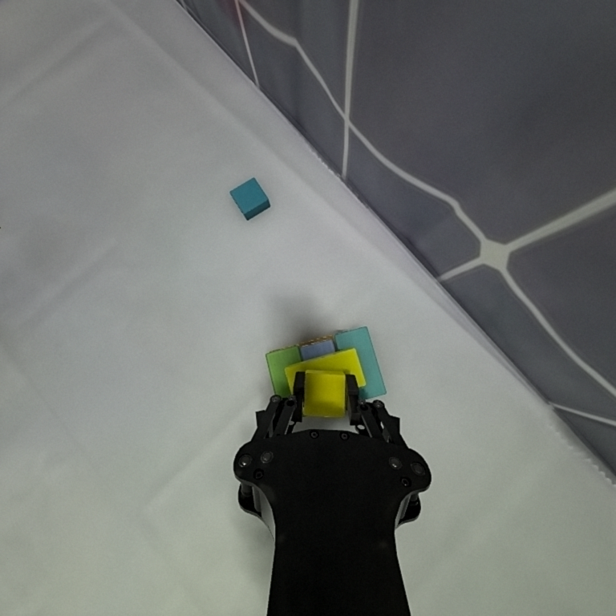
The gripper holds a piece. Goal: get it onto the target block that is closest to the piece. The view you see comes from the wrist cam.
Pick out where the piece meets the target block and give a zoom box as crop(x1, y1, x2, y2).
crop(250, 330, 410, 490)
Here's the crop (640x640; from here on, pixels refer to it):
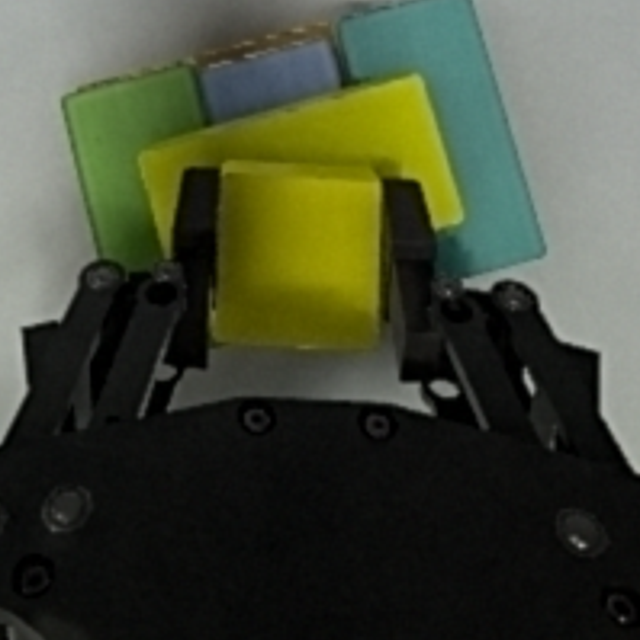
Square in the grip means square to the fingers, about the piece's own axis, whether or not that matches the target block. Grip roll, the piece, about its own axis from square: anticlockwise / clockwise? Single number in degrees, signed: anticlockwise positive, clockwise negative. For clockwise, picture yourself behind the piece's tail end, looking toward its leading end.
-1
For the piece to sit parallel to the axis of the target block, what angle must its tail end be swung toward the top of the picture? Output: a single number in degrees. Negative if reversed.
2
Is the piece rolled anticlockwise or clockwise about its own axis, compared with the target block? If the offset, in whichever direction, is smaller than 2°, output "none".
Clockwise
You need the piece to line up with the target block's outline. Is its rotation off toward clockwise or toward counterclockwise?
It's off toward clockwise.
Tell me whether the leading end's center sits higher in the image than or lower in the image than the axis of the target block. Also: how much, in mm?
10 mm lower
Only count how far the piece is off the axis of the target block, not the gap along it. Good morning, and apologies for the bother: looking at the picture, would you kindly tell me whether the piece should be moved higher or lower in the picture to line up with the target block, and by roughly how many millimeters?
Higher, by 10 mm
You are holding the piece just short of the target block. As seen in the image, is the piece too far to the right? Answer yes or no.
No
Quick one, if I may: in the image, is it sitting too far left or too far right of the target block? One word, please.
left
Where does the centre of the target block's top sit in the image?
(300, 187)
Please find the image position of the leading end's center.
(294, 241)
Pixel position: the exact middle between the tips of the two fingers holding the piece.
(299, 220)
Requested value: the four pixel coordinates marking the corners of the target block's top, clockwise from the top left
(136, 153), (421, 71), (467, 221), (176, 305)
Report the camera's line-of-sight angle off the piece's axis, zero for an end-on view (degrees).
14
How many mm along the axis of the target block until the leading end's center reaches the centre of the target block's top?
Can't tell exactly from nearly end-on: roughly 0 to 18 mm. A side view would help.
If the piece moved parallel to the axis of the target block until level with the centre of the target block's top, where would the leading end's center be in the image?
(294, 238)
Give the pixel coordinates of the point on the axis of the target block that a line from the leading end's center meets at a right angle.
(301, 189)
